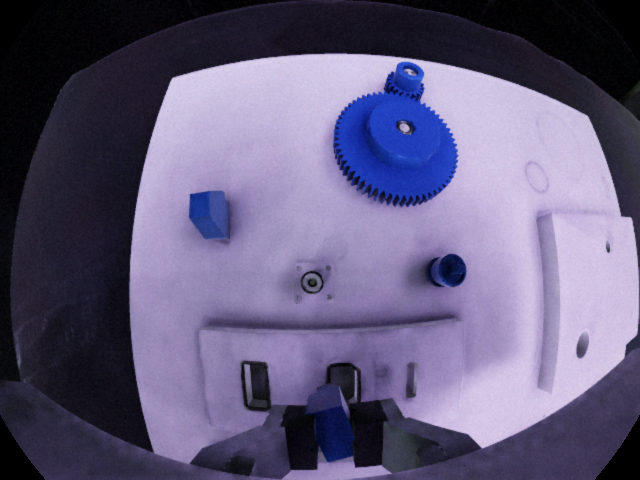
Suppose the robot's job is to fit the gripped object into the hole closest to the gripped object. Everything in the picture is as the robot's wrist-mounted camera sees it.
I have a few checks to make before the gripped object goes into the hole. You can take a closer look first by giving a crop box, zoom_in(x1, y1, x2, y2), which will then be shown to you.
zoom_in(280, 350, 400, 470)
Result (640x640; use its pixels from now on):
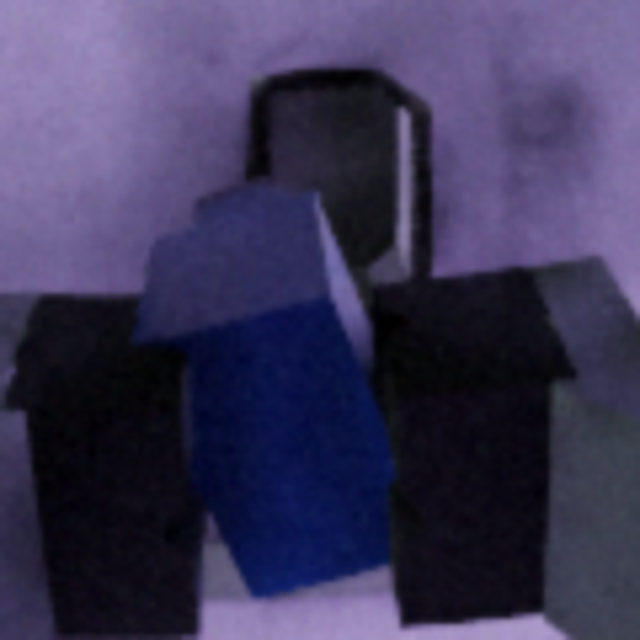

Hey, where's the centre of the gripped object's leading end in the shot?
(277, 272)

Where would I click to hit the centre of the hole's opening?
(340, 206)

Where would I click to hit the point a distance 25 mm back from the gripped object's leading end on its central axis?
(285, 446)

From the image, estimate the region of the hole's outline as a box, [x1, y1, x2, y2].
[268, 88, 411, 316]

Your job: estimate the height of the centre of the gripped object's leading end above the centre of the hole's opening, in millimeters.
2.7 mm

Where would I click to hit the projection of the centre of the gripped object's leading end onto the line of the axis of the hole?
(343, 219)

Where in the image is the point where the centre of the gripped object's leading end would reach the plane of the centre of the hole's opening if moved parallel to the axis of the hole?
(276, 257)

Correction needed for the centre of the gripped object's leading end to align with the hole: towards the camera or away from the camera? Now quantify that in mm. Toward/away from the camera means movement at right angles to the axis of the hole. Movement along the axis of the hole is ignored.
Towards, 3.9 mm

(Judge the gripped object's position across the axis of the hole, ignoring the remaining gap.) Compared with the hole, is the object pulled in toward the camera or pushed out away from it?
Pushed out

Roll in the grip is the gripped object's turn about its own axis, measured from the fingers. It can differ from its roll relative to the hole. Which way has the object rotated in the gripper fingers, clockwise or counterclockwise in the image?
Counterclockwise

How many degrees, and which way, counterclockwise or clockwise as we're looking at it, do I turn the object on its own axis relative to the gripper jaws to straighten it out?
17 degrees clockwise

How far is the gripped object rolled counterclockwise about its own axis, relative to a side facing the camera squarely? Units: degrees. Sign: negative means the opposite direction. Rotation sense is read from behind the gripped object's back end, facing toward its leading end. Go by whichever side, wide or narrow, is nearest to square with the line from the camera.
17

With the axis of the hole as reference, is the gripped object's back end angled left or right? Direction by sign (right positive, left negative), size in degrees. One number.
0

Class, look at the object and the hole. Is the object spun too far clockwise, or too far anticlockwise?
anticlockwise

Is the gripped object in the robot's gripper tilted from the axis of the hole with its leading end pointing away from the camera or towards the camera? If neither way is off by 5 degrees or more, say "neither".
neither

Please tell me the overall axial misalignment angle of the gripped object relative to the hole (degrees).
0 degrees
